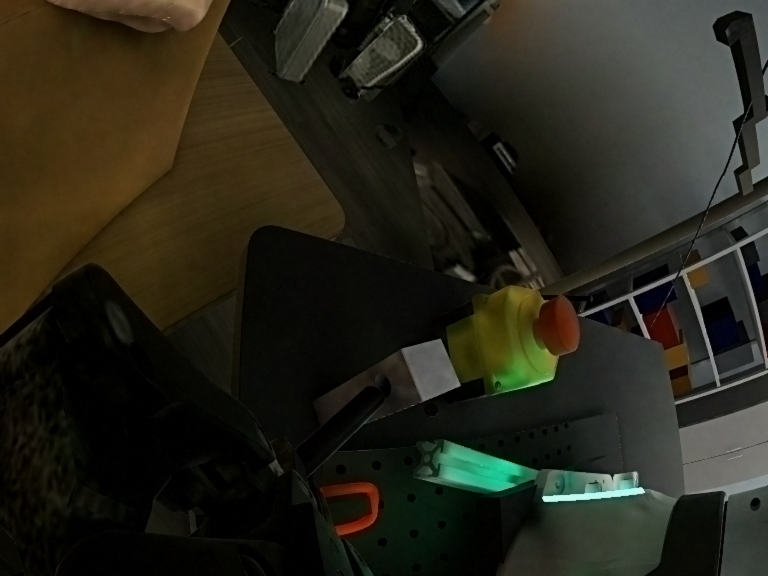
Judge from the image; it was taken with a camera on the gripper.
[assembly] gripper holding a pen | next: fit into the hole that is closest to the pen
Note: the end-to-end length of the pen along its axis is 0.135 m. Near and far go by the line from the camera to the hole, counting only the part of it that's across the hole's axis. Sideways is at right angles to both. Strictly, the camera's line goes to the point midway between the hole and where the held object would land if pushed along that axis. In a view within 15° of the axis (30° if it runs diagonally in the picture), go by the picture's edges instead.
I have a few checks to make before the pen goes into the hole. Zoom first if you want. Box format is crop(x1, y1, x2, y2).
crop(300, 340, 410, 450)
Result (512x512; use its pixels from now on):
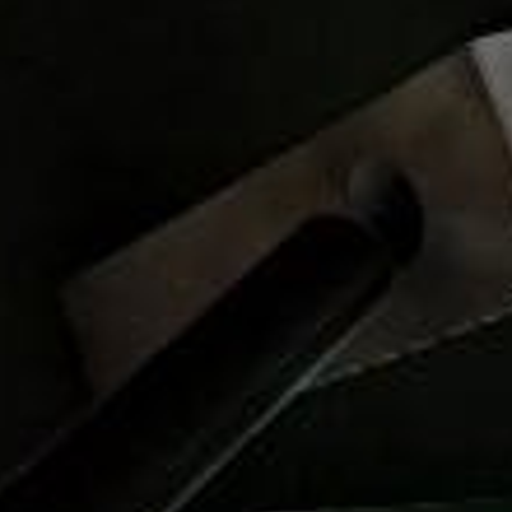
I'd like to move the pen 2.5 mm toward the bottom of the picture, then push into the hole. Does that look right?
Not yet. That move goes the wrong way. Tilt the pen's rear end 21 degrees toward the top of the picture and 4 degrees away from the viewer, pivoting on its leading end. Move the pen 2.5 mm toward the top of the picture. Then slide it straight in.
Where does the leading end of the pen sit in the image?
[354, 251]
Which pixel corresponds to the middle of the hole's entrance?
[385, 214]
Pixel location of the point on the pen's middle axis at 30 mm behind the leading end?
[153, 441]
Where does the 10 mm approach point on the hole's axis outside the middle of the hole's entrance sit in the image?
[304, 239]
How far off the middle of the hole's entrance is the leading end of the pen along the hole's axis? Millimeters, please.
5.1 mm
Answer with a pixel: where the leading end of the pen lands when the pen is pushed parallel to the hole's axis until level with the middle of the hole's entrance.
[394, 238]
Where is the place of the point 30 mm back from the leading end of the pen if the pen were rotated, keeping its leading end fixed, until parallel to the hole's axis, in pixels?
[86, 333]
